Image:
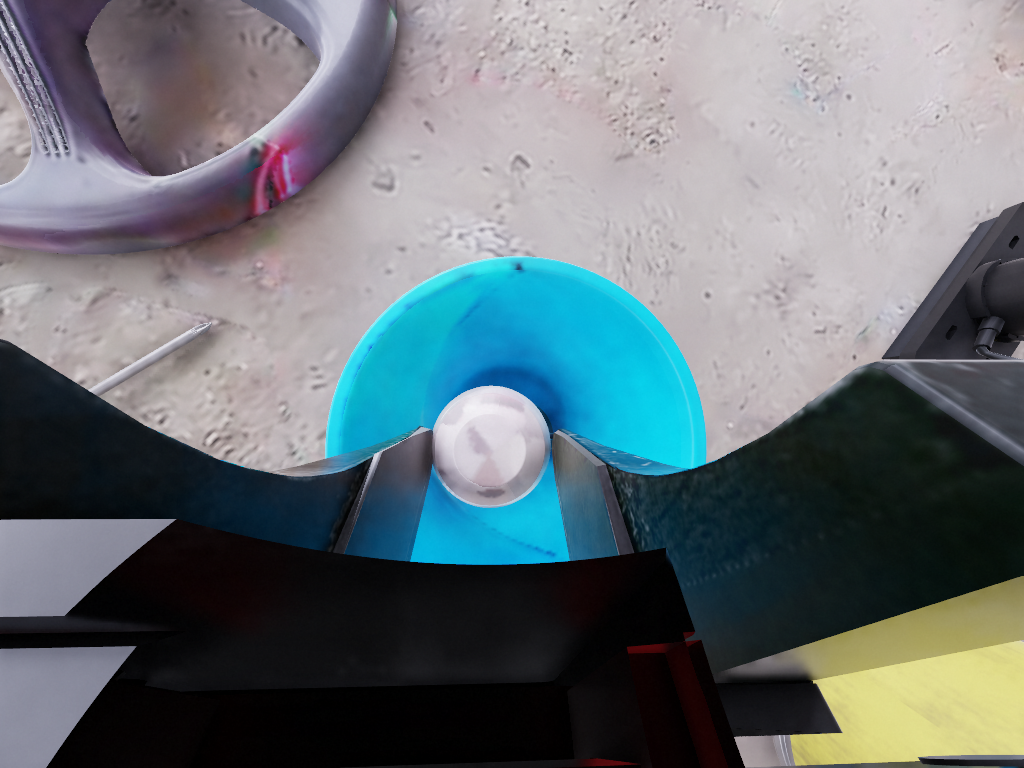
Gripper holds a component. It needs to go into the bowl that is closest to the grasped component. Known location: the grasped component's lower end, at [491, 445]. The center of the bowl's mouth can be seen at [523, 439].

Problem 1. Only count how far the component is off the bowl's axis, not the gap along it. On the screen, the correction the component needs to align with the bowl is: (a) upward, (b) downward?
(a) upward
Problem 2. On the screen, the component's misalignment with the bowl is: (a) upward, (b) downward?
(b) downward
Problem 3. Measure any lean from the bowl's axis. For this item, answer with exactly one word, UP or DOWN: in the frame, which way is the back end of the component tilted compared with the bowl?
UP
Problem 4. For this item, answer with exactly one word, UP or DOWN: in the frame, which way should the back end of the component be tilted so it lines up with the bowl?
DOWN
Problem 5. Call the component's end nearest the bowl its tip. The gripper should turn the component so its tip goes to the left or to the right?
So the tip goes to the left.
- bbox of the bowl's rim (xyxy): [367, 292, 664, 594]
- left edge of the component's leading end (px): [430, 445]
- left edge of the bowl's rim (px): [367, 440]
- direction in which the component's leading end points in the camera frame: [-0.04, 0.12, 0.99]
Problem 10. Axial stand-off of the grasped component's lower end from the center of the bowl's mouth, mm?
Unclear when looking along the axis: about 6 to 22 mm. A side view would help.
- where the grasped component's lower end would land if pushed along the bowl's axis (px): [489, 442]
